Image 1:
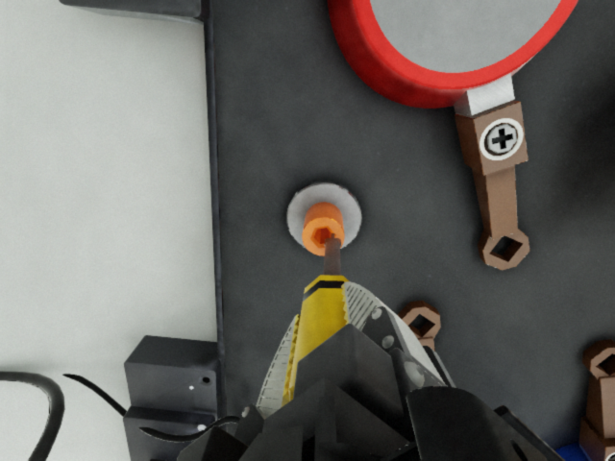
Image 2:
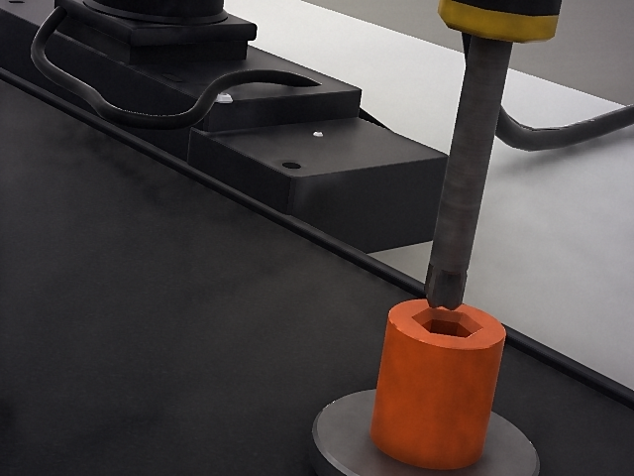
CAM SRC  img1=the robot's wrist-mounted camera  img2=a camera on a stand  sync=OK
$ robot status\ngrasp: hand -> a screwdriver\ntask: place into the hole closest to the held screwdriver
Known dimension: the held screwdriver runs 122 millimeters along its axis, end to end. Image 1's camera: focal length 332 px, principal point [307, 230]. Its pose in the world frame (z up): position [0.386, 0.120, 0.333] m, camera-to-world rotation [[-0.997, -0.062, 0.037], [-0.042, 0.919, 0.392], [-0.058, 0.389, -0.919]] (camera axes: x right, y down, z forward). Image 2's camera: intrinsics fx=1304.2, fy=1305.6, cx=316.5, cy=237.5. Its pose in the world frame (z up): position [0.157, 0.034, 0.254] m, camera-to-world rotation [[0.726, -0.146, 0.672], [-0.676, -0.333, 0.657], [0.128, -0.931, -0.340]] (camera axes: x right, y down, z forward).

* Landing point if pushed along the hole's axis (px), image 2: [436, 330]

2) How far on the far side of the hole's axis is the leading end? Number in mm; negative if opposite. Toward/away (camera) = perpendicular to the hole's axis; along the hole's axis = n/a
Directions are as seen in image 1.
-1.6

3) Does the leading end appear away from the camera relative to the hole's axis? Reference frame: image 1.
No
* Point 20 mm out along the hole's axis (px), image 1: [322, 250]
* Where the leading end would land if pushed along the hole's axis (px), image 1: [332, 235]
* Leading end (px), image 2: [441, 304]
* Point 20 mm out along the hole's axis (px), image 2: [461, 243]

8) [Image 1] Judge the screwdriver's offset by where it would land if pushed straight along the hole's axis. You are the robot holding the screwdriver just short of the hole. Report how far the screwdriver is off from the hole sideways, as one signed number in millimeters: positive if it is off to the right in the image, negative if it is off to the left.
+6.2 mm

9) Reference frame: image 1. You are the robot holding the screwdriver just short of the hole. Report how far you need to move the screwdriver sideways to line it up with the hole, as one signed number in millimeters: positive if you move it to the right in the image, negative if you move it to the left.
-6.2 mm
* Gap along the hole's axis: 6.5 mm
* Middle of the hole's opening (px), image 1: [323, 237]
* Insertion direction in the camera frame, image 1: [0.06, -0.39, 0.92]

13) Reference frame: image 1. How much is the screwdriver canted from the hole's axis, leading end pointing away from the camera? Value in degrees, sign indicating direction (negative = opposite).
0
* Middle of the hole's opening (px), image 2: [447, 322]
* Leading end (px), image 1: [332, 239]
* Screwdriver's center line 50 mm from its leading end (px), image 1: [331, 280]

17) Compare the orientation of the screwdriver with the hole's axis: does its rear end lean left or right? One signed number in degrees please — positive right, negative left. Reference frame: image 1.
-1
